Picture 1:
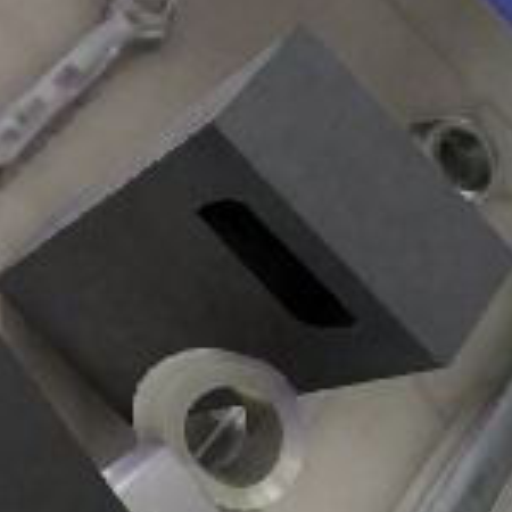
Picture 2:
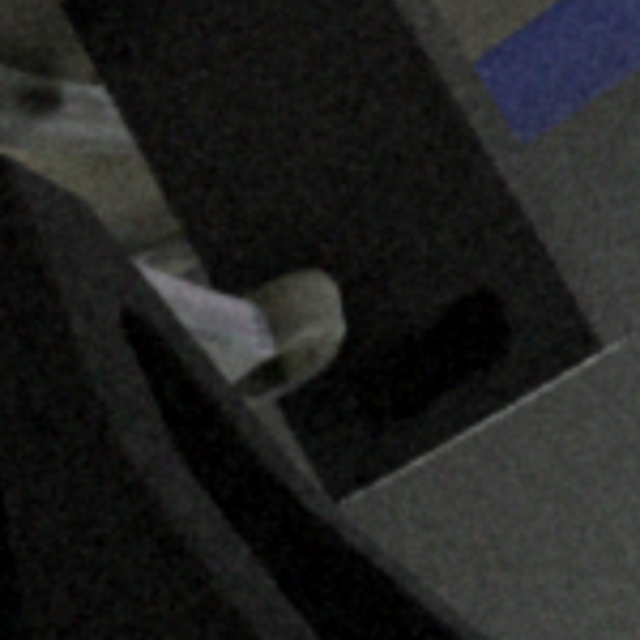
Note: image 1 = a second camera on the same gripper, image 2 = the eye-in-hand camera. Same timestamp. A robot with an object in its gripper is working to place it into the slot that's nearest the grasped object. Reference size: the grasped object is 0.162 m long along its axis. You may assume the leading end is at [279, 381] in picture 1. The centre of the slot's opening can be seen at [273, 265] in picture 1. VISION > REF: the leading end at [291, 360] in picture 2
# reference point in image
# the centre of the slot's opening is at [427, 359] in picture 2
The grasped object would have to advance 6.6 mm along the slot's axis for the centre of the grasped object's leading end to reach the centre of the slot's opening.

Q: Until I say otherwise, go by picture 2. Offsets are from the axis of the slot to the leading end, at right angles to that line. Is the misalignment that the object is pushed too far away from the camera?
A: Yes
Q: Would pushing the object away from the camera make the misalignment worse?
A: Yes
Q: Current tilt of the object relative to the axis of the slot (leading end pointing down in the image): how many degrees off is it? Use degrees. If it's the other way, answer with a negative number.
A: 13
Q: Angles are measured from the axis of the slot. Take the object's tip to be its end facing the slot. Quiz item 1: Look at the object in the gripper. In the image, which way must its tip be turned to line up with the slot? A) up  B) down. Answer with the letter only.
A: A
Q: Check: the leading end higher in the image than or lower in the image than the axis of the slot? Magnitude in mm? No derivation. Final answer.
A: higher, 4.6 mm
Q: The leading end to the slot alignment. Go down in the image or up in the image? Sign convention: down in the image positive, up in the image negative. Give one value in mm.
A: 4.6
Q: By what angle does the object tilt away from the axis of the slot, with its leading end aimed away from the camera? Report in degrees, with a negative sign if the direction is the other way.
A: 6
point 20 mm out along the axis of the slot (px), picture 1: [192, 367]
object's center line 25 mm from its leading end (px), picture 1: [149, 488]
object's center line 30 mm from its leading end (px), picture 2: [196, 323]
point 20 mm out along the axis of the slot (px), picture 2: [373, 375]
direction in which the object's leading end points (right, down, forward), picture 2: [0.40, 0.27, 0.88]
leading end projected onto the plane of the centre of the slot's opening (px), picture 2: [311, 355]
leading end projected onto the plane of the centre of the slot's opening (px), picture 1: [302, 349]
